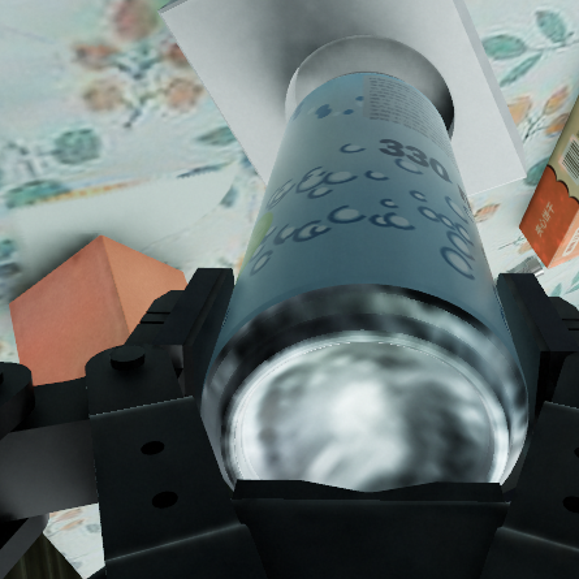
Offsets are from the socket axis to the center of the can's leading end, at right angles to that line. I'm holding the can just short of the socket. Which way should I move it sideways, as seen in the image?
Left.
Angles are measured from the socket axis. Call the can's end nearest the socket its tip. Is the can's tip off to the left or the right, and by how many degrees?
The left, 5.3°
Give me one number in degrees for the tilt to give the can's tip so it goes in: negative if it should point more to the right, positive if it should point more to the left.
-5.3°
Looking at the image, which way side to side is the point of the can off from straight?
Left
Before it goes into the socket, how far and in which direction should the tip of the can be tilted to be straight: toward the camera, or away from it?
9.4° toward the camera
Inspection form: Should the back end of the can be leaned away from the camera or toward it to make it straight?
The back end should be leaned 9.4° away from the camera.
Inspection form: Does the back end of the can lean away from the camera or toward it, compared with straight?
The back end leans 9.4° toward the camera.
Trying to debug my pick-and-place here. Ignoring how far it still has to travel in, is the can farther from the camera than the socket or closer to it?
Farther
